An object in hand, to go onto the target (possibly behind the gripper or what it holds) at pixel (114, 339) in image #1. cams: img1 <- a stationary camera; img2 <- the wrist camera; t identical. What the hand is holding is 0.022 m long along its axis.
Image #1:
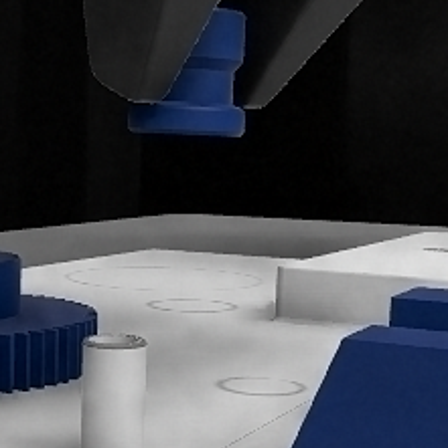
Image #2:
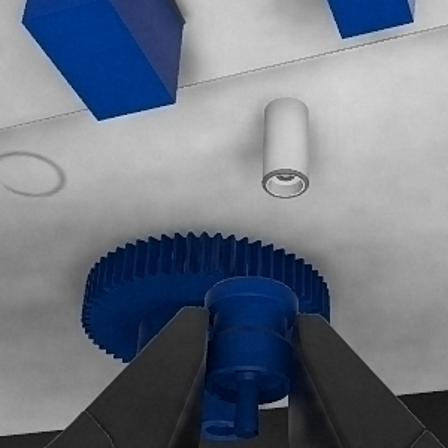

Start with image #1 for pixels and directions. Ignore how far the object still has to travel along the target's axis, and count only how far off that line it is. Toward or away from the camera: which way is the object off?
Toward the camera

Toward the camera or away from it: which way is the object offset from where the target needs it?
Toward

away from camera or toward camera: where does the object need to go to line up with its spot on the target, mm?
away from camera, 1 mm

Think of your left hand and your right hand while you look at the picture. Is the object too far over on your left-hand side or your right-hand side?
It's too far over on the right-hand side.

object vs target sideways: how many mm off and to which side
8 mm, right
